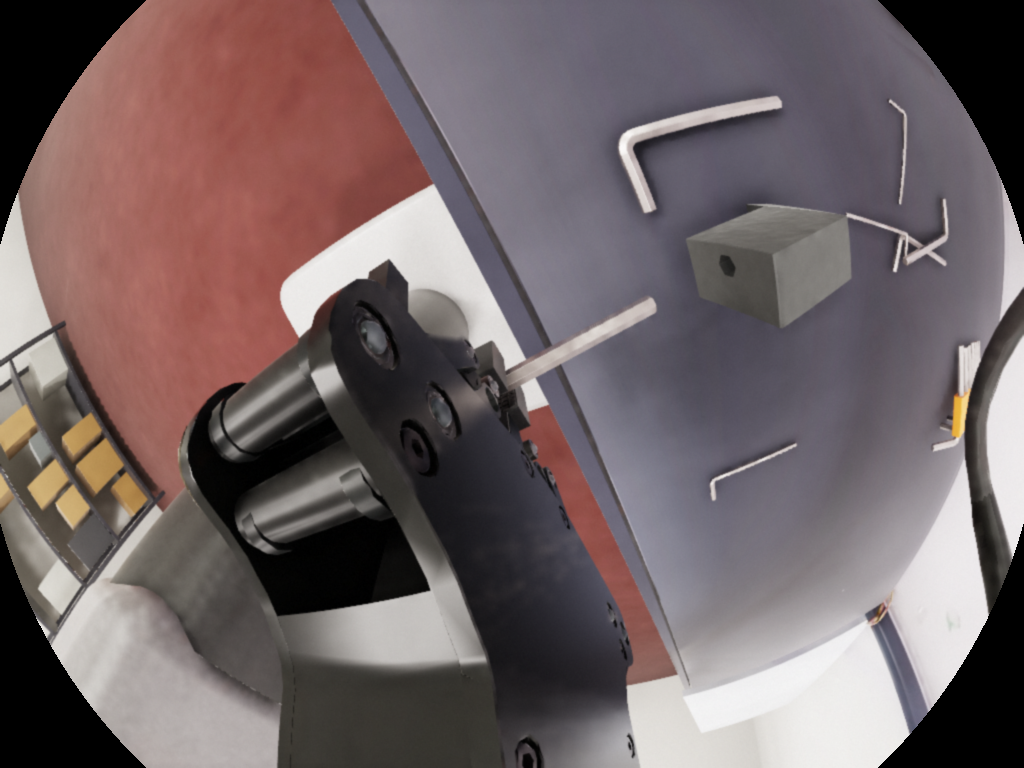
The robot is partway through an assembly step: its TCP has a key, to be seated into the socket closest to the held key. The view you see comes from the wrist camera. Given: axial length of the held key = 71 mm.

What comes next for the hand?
Swing the key's back end 5° nearer to the camera, pivoting on its leading end. Move the key 4 mm nearer to the camera. Then guide it straight in.
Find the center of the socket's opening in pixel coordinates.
(727, 265)
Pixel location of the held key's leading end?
(652, 303)
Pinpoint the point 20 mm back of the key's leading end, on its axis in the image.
(590, 336)
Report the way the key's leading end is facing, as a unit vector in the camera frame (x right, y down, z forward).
[0.88, -0.47, -0.08]
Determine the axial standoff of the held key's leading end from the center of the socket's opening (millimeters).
27 mm
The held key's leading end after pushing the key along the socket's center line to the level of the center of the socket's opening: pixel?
(719, 269)
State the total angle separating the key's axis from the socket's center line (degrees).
5°
